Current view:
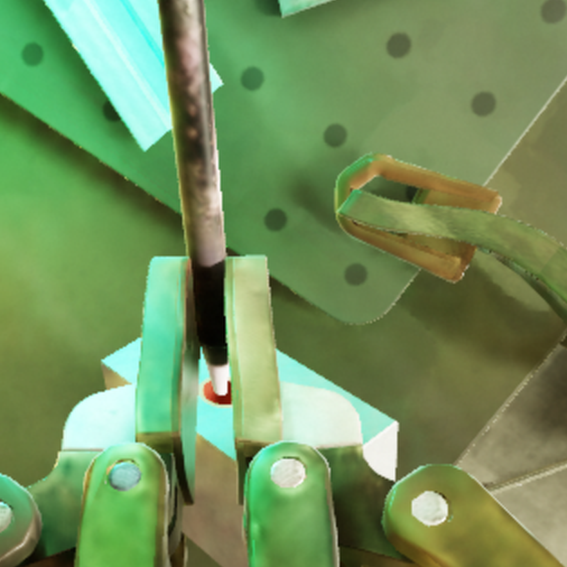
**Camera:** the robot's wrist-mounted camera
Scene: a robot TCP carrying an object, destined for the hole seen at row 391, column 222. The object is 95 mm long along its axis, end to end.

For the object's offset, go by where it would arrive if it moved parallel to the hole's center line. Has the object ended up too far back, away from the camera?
No

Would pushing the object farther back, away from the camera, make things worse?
No

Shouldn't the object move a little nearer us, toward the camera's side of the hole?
No
